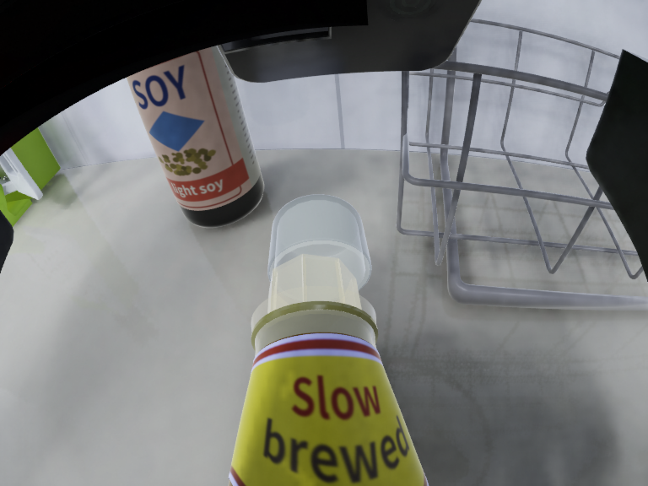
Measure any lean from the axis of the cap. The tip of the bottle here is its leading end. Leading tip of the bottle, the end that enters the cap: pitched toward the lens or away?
Away
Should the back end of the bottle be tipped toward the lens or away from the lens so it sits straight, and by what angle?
Away from the lens, 6°
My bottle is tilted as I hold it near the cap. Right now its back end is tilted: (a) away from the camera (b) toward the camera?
b
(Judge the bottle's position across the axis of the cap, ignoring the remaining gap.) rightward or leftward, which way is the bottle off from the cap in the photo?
leftward
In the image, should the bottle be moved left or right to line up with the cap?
Right
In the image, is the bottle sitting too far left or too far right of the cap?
Left
